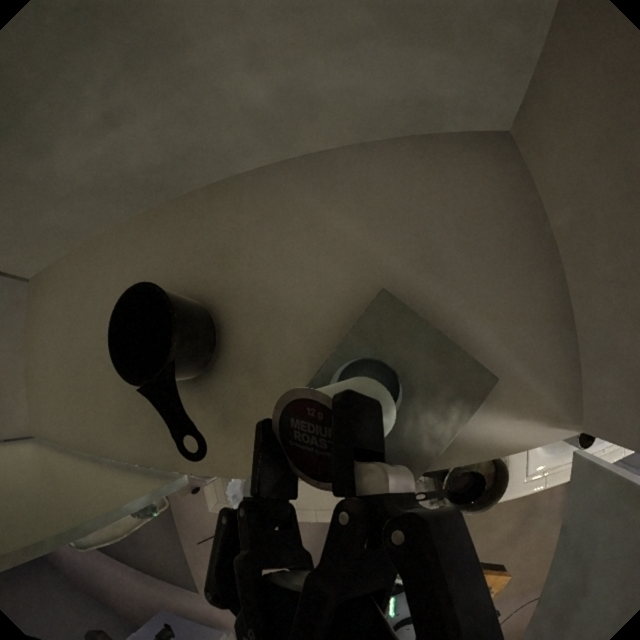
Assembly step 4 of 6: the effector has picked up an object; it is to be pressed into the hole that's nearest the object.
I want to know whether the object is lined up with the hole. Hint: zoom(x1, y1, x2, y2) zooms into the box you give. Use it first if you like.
zoom(280, 300, 440, 460)
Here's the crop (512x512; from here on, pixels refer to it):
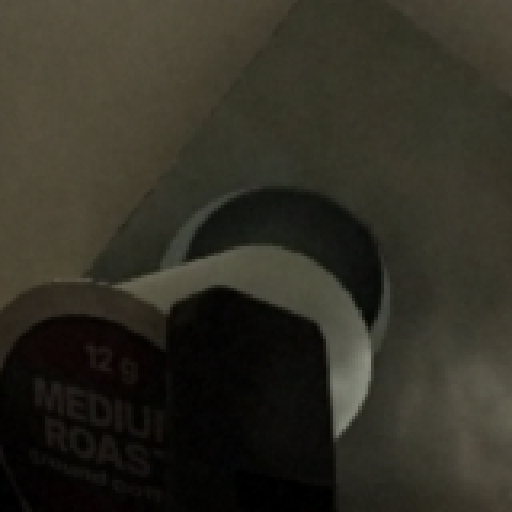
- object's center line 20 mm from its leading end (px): [210, 389]
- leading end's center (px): [275, 345]

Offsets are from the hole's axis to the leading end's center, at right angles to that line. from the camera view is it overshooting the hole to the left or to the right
to the right

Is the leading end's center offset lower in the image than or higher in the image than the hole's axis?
lower
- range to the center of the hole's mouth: 16.9 cm

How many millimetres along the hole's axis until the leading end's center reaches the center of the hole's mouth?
Can't tell exactly when looking along the axis: roughly 2 to 20 mm. A look from the side would help.
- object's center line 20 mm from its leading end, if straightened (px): [266, 368]
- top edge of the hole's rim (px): [271, 182]
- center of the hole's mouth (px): [271, 301]

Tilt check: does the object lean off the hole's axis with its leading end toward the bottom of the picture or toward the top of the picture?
up
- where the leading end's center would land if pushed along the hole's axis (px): [278, 337]

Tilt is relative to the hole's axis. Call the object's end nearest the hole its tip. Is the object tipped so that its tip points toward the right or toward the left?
Its tip points toward the right.
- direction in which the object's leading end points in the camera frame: [0.61, -0.10, 0.79]
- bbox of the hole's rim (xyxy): [155, 184, 390, 413]
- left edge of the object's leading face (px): [185, 327]
